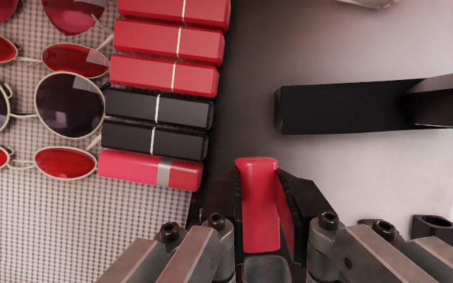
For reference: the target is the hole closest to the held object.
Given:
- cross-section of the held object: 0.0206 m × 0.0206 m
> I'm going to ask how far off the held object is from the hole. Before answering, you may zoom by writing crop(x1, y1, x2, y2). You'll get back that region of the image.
crop(170, 113, 340, 283)
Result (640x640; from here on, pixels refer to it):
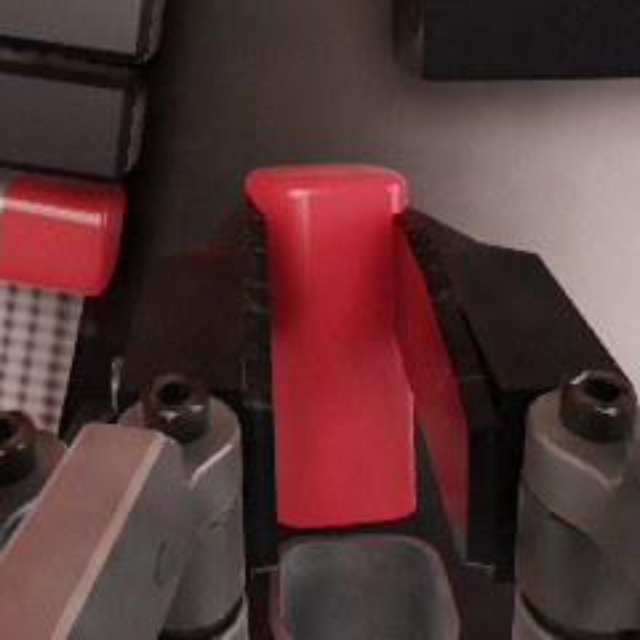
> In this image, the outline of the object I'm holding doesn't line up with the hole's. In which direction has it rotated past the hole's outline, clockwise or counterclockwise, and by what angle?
Counterclockwise, 12°.
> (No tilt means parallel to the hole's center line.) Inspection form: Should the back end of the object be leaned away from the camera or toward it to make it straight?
The back end should be leaned 6° toward the camera.
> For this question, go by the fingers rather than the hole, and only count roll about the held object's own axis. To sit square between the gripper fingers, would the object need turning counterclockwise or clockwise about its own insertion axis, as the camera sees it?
Clockwise
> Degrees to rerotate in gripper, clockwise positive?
+10°
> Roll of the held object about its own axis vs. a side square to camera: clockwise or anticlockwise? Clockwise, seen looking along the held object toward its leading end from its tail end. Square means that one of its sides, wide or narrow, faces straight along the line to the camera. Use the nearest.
Anticlockwise
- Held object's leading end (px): (332, 488)
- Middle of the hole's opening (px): (359, 589)
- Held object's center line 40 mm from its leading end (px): (323, 211)
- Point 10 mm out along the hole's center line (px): (356, 525)
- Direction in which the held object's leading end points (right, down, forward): [0.03, 1.00, 0.02]
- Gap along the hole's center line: 0.0156 m
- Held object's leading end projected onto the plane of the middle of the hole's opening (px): (336, 588)
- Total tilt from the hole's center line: 6°
